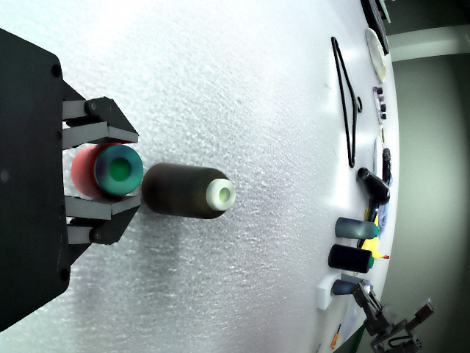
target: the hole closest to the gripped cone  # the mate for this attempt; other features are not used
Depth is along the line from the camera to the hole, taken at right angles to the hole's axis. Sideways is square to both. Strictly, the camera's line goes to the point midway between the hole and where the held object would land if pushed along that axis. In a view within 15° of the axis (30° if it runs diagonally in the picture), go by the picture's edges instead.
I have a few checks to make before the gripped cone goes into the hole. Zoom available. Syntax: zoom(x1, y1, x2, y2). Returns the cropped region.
zoom(290, 230, 390, 330)
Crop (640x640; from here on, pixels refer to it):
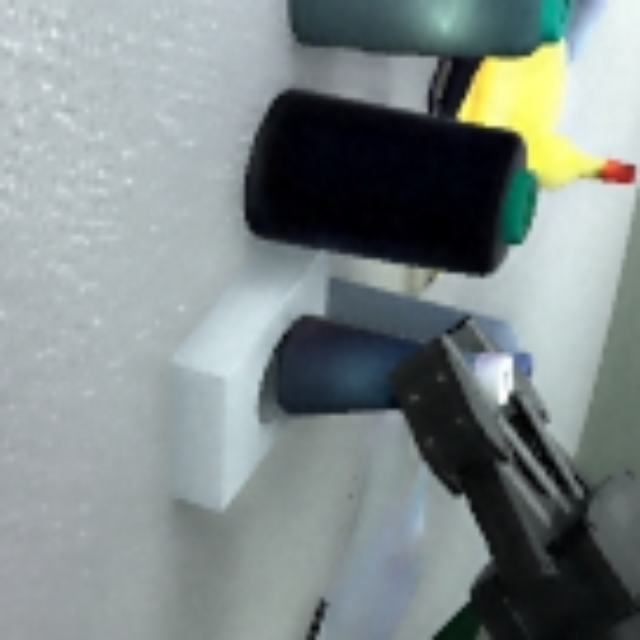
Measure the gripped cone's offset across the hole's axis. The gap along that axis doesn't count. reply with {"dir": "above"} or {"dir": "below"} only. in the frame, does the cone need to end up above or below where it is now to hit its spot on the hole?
{"dir": "below"}
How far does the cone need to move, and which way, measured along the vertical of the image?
6 mm toward the bottom
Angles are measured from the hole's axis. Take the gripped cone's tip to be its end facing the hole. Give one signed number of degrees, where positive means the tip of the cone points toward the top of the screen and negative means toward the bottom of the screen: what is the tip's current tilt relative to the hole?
-8
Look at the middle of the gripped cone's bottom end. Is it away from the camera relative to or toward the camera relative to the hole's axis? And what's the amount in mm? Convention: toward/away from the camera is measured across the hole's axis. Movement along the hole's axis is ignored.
Unclear from this view: probably between 20 mm toward and 6 mm away. I'd look again from closer, or from another side.
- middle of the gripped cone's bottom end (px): (294, 364)
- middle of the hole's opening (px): (280, 375)
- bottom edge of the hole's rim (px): (263, 426)
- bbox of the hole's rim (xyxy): [256, 324, 303, 426]
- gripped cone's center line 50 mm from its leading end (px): (409, 374)
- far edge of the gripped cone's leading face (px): (312, 368)
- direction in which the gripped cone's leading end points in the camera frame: [-0.67, 0.15, 0.72]
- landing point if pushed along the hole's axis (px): (279, 360)
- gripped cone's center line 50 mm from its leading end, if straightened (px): (407, 392)
